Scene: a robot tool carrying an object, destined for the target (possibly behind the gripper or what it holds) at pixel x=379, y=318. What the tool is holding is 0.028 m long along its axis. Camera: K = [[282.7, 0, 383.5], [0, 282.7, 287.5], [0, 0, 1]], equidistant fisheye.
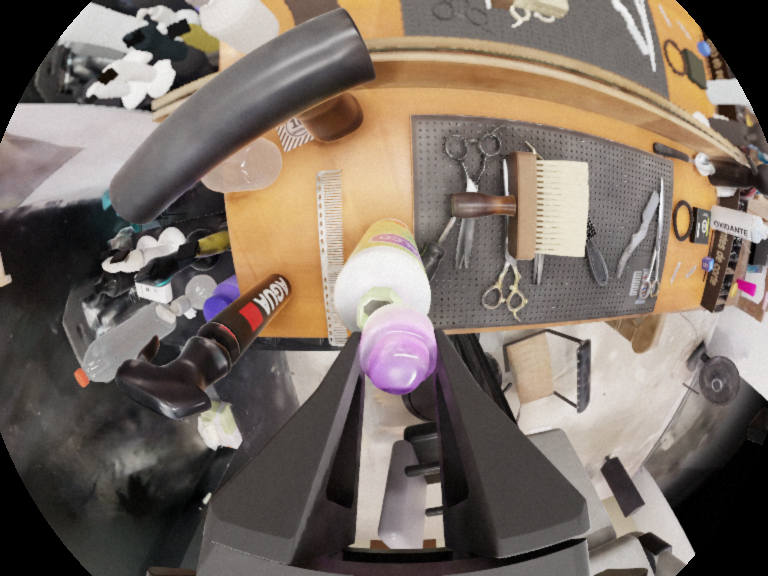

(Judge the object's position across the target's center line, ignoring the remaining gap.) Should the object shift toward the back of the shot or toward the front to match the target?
Toward the back

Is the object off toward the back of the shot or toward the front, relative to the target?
Toward the front

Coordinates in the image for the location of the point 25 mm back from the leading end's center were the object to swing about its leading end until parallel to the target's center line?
(398, 373)

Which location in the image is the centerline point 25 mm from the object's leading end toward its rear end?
(397, 372)

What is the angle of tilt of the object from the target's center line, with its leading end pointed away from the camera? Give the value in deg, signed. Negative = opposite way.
0

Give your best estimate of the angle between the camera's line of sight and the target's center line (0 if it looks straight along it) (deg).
26 degrees

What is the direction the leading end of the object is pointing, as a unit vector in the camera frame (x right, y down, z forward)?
[0.06, -0.33, 0.94]

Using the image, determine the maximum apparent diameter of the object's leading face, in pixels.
70 px

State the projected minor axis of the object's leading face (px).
61 px

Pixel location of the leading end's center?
(398, 334)

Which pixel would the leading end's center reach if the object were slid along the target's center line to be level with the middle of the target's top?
(398, 312)
